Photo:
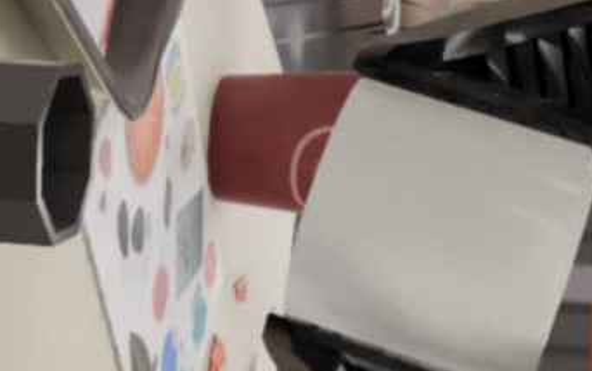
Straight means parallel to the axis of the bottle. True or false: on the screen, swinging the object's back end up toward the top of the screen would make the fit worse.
False
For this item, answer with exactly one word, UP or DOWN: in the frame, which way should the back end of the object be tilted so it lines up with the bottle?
UP
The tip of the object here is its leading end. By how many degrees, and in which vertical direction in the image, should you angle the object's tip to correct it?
14.2° down
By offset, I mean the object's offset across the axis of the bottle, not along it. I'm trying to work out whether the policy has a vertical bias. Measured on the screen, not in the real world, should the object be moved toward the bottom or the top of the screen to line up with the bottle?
Top
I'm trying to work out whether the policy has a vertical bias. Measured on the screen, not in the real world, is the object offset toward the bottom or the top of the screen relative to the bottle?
Bottom
